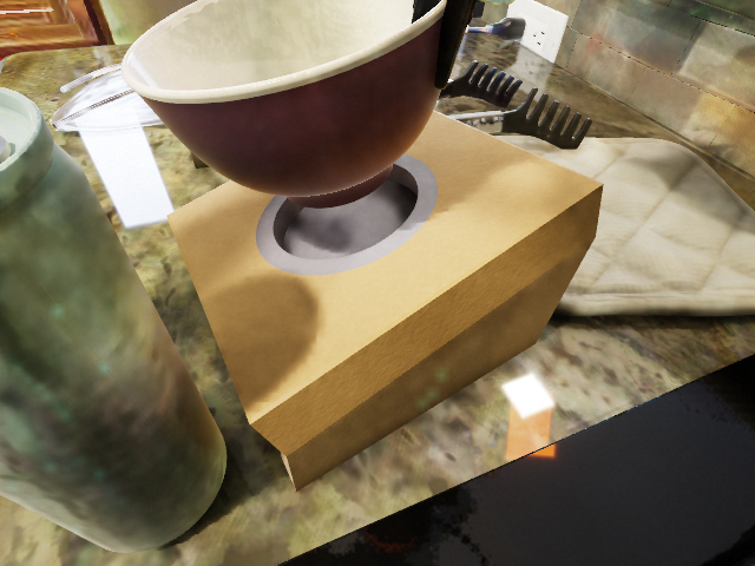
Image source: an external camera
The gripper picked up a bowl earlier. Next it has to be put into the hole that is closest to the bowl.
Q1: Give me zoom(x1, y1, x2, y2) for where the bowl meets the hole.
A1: zoom(100, 0, 550, 450)
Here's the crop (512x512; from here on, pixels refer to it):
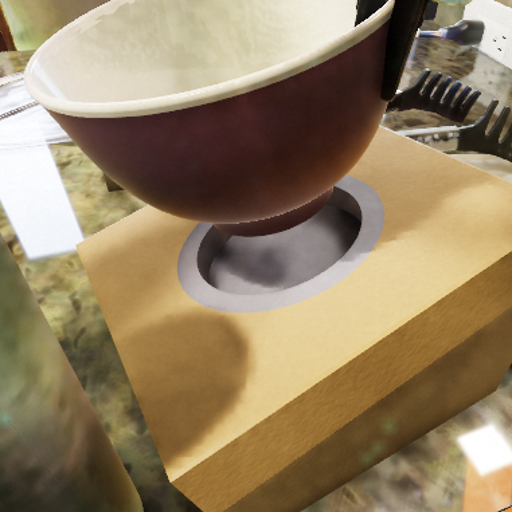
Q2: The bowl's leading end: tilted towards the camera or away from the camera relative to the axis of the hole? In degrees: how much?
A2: 3.1° away
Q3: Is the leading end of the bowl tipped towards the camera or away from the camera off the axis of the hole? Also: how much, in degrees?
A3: 3.1° away
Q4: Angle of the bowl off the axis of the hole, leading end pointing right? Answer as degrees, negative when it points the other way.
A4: -3.4
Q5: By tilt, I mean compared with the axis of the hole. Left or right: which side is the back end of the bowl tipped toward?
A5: Right
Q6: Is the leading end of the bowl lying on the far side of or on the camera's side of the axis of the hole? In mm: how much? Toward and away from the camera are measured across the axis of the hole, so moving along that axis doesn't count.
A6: 6.5 mm to the far side
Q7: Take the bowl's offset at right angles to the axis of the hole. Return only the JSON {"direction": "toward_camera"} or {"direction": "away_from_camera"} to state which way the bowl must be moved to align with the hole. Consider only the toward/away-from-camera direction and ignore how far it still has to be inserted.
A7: {"direction": "toward_camera"}
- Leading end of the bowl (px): (269, 193)
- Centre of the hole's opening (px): (277, 233)
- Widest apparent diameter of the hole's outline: 173 px
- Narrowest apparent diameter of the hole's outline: 99 px
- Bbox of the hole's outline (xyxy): [196, 183, 362, 295]
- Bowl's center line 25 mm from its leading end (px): (251, 135)
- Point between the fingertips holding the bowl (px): (375, 81)
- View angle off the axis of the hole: 56.0°
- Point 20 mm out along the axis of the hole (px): (260, 191)
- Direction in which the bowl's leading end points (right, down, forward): [0.19, 0.64, 0.75]
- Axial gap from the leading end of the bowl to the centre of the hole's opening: 14.1 mm
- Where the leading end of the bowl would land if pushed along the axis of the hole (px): (280, 222)
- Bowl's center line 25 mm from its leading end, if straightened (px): (246, 135)
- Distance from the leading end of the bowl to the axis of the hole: 7.1 mm
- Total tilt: 4.6°
